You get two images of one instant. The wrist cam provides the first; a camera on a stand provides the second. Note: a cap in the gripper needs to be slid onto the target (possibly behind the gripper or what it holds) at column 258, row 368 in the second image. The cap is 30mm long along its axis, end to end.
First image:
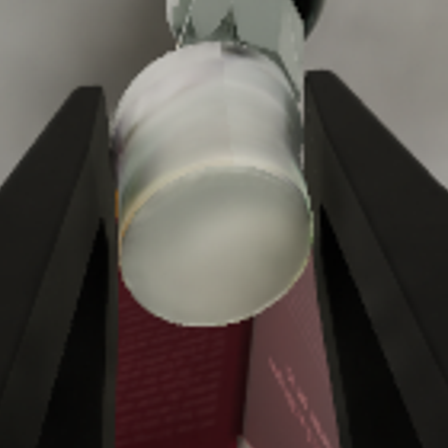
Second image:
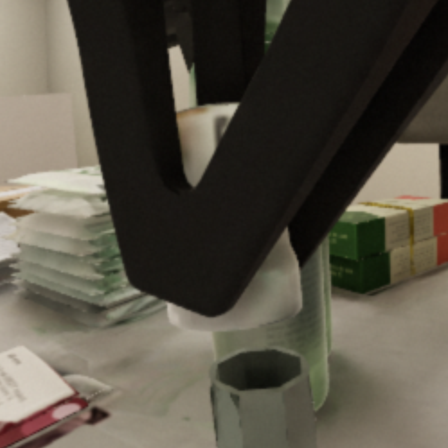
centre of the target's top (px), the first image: [230, 99]
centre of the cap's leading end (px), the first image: [203, 124]
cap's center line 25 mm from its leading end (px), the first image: [213, 226]
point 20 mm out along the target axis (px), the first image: [216, 181]
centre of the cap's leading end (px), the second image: [235, 314]
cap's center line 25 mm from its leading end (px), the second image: [218, 147]
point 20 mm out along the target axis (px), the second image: [246, 246]
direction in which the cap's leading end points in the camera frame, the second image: [0.09, 0.99, 0.06]
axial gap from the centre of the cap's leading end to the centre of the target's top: 0.010 m
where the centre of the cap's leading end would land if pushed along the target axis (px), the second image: [242, 373]
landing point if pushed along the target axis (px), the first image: [211, 86]
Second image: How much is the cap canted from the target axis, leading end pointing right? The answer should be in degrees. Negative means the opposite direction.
1
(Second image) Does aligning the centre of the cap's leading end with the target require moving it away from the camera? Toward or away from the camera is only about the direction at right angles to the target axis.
yes
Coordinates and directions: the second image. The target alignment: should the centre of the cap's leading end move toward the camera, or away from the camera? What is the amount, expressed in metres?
away, 0.001 m
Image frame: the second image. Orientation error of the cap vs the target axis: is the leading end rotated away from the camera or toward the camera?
toward
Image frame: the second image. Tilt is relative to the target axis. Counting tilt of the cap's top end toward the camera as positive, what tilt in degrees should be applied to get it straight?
9°
